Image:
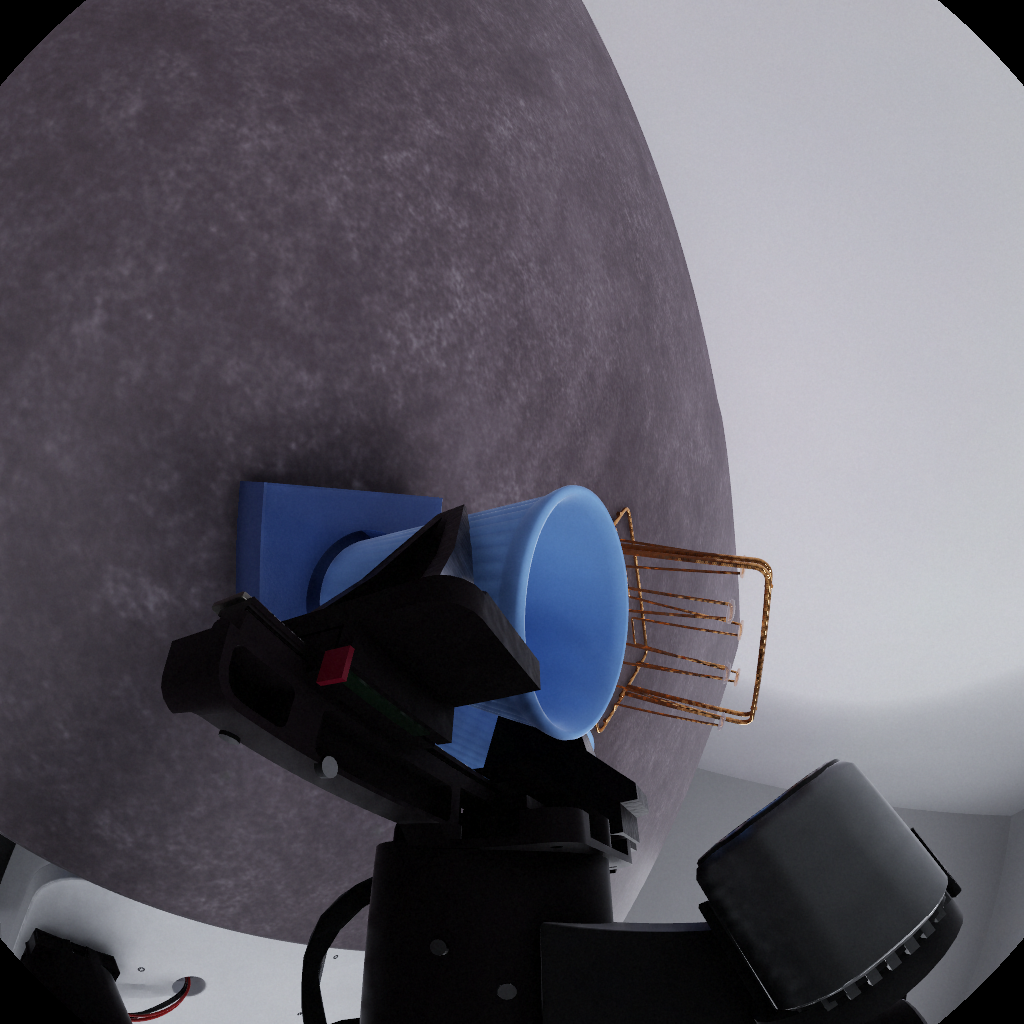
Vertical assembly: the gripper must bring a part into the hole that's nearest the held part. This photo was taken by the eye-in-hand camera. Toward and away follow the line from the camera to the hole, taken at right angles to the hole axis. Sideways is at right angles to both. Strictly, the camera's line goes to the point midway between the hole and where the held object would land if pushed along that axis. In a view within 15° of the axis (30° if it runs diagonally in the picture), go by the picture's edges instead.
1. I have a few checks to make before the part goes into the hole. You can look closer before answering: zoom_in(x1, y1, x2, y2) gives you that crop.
zoom_in(220, 350, 690, 820)
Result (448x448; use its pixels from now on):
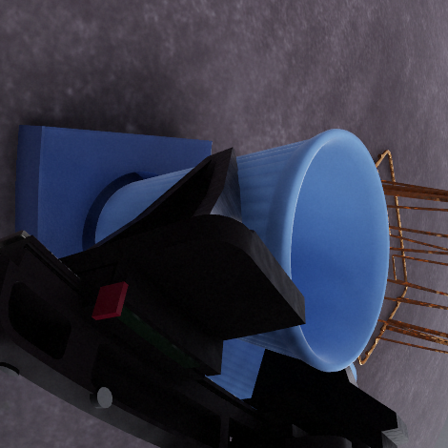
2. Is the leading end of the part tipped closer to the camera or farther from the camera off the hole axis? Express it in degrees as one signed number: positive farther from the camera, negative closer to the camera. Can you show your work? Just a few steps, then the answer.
If it were straight, the part would be seen about 37° from end-on
It's seen about 39° from end-on
Its back end leans 39 - 37 = 2° farther from the camera, so its leading end points closer to the camera
Final answer: -2
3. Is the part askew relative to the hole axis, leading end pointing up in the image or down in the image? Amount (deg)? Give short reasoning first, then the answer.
Leading end at (141, 239)
50 mm back along its center line: (222, 245)
If it were straight, that would be at (215, 267)
The difference has a component of 22.7 px up in the image
At about 2.54 px/mm, that's 22.7 / 2.54 = 8.9 mm
Its back end leans asin(8.9 / 50) = 10° that way, so its leading end points down in the image
Final answer: 10° down
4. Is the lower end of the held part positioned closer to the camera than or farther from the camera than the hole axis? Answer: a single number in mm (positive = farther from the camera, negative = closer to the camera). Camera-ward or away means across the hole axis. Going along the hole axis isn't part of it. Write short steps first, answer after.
Leading end at (141, 239), hole at (139, 236)
Gap along the axis ≈ 6.1 mm
Pushed straight in, it lands at (134, 237)
Its miss has a component of 4.2 px closer to the camera
Scale that way ≈ 1.67 px/mm
Offset = 4.2 / 1.67 = 2.5 mm
Final answer: -2.5
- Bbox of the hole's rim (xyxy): [82, 171, 188, 298]
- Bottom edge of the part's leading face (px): (129, 296)
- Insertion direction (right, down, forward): [-0.78, -0.07, 0.62]
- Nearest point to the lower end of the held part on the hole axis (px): (146, 238)
